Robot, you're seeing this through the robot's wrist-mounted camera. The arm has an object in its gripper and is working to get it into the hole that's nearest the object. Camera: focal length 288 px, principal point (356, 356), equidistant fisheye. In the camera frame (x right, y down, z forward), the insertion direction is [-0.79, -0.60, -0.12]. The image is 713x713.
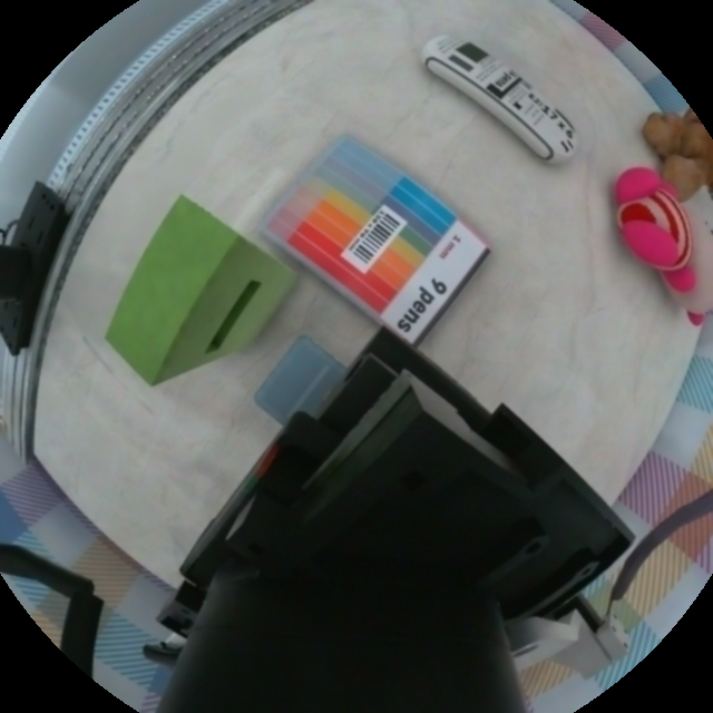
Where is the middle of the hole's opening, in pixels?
(232, 317)
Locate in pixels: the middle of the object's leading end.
(278, 366)
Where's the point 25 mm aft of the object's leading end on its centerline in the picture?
(321, 400)
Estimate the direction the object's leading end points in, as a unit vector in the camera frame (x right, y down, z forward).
[-0.79, -0.62, -0.01]
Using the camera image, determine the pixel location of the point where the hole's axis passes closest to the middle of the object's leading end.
(284, 358)
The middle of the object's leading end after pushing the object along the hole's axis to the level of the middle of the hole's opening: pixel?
(226, 325)
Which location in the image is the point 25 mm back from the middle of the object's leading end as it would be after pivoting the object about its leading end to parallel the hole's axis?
(322, 398)
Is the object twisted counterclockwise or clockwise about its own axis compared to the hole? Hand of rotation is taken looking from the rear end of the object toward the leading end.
Clockwise
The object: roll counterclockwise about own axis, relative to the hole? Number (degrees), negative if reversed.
-11
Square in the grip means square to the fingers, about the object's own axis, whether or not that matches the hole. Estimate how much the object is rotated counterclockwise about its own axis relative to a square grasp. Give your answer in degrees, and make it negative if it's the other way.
-17
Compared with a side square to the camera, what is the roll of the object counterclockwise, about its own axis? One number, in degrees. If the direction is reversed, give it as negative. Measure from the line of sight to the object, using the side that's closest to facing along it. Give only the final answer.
7
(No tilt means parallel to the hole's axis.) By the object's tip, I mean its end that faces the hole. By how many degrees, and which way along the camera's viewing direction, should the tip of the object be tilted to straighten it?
6° toward the camera
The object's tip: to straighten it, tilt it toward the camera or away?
Toward, by 6°.
